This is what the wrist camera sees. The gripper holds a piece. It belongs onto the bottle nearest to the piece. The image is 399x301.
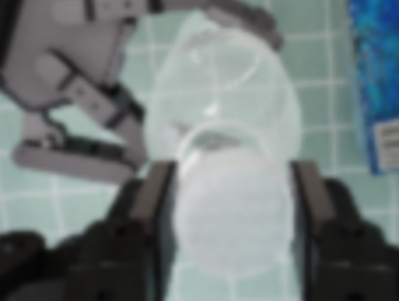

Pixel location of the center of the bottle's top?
(223, 182)
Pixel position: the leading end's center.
(233, 201)
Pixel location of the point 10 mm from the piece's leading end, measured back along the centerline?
(233, 218)
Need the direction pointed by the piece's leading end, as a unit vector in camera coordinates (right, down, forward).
[0.03, -0.22, 0.98]
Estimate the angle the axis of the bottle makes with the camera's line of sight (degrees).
24°
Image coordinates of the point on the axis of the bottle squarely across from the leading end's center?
(223, 208)
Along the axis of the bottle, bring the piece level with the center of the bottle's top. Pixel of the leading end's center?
(232, 175)
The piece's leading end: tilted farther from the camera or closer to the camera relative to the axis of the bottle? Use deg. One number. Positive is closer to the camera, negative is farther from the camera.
0
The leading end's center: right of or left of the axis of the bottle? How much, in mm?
right, 2.6 mm
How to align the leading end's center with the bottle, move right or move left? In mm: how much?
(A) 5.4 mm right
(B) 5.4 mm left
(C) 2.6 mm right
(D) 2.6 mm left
D
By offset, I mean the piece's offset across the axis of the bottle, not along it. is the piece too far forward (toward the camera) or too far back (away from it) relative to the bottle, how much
too far forward, 2.0 mm
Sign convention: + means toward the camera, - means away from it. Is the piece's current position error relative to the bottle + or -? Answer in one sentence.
The error is +.
